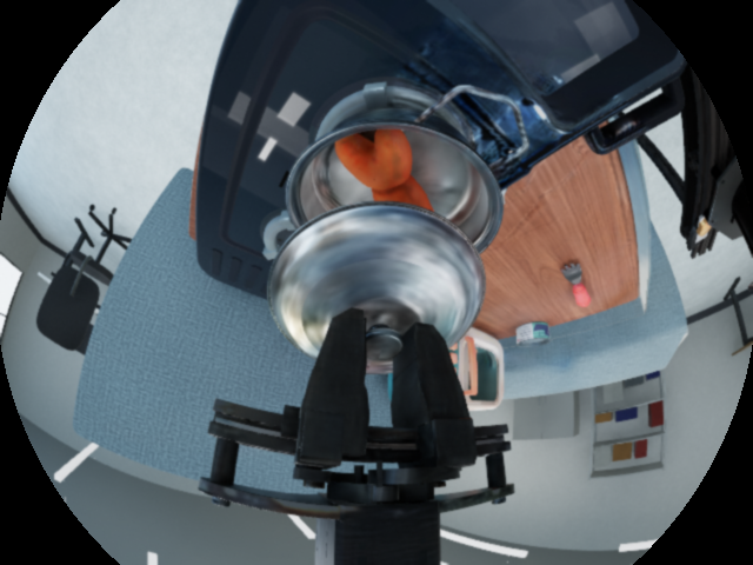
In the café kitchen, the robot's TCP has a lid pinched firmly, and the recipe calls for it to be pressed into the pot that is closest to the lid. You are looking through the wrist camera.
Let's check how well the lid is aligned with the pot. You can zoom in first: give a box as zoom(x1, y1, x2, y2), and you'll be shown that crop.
zoom(110, 50, 510, 450)
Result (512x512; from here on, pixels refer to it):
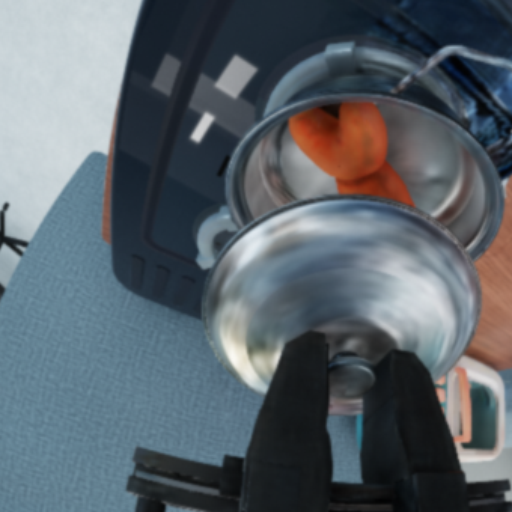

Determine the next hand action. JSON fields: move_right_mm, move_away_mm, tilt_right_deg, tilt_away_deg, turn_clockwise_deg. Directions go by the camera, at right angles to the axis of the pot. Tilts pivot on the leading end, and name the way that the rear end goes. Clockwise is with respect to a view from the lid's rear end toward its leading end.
{"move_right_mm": 1.4, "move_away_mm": -13.7, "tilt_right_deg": -8, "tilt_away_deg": 25, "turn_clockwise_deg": 0}

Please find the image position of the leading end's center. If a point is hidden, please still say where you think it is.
(344, 328)

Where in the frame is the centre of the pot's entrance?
(361, 219)

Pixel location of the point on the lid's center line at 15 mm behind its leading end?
(346, 361)

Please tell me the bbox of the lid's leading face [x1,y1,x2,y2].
[204, 191, 479, 408]

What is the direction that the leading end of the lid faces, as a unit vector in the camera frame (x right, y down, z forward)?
[-0.05, -0.60, 0.80]

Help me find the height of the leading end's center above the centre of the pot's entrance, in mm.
36.6 mm

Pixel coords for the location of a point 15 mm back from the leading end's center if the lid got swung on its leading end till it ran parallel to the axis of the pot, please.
(338, 371)

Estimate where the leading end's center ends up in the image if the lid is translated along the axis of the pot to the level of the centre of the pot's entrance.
(355, 242)
